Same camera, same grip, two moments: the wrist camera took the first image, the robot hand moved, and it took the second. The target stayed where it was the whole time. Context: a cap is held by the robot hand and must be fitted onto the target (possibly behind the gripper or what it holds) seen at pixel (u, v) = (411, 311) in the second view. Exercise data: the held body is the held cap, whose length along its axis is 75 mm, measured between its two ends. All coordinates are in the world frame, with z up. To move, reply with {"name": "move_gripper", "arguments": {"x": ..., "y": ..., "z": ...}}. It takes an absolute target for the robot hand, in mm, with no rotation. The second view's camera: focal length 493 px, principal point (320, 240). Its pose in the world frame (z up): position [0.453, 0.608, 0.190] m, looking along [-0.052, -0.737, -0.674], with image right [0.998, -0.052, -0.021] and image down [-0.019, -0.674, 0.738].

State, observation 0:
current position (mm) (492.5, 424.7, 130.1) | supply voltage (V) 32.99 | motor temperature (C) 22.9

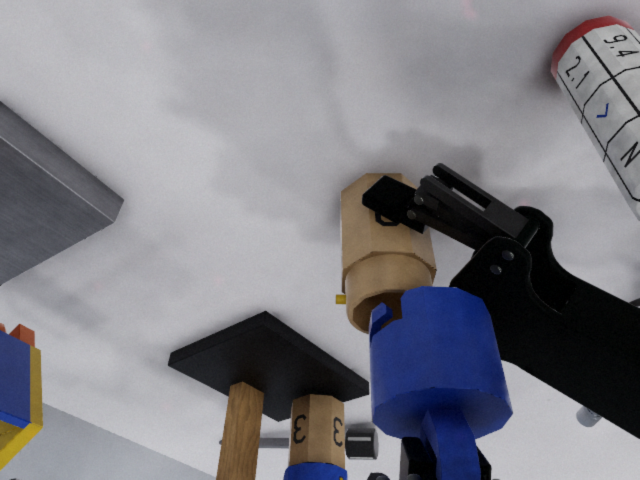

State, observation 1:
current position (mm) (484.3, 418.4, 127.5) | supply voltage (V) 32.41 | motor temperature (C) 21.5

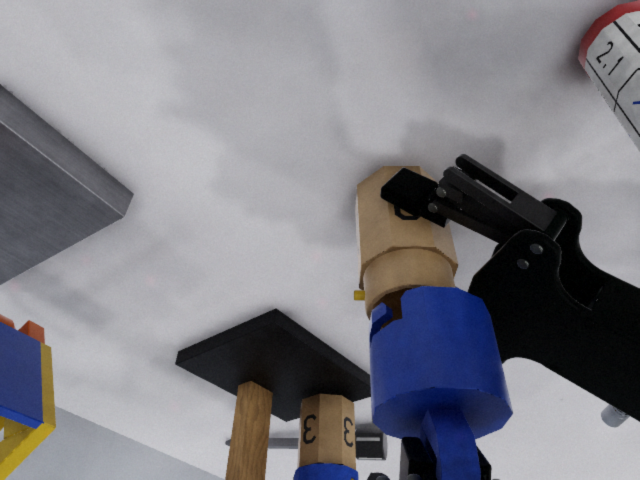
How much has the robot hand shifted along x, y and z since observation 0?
(-8.2, -6.3, -2.6)

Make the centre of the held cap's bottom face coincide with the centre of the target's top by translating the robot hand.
{"name": "move_gripper", "arguments": {"x": 478.0, "y": 418.8, "z": 122.9}}

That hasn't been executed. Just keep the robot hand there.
{"name": "move_gripper", "arguments": {"x": 484.3, "y": 418.4, "z": 127.5}}
